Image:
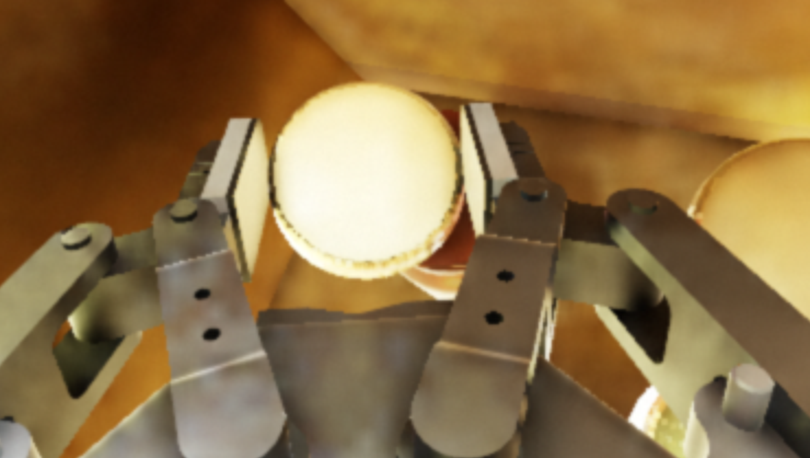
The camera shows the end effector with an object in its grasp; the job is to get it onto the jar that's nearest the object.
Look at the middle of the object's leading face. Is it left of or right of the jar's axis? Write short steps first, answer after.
Bottom at [367, 181], jar at [440, 184]
Gap along the axis ≈ 8.4 mm
Pushed straight on, it lands at [375, 190]
Its miss has a component of 64.5 px left
Scale that way ≈ 3.6 px/mm
Offset = 64.5 / 3.6 = 17.9 mm
So: Left

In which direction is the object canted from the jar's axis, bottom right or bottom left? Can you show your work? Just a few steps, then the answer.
Bottom at [367, 181]
10 mm back along its center line: [364, 169]
If it were straight, that would be at [355, 170]
The difference has a component of 9.0 px right
At about 3.83 px/mm, that's 9.0 / 3.83 = 2.3 mm
Its rear end leans asin(2.3 / 10) = 13° that way, so its bottom points left
So: Left

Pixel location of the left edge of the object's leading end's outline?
[270, 182]

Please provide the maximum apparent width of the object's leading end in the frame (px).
194

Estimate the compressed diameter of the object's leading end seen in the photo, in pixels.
185

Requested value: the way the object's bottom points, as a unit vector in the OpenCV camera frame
[0.04, 0.35, 0.93]

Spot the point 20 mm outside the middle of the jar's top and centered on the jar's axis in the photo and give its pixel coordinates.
[424, 161]
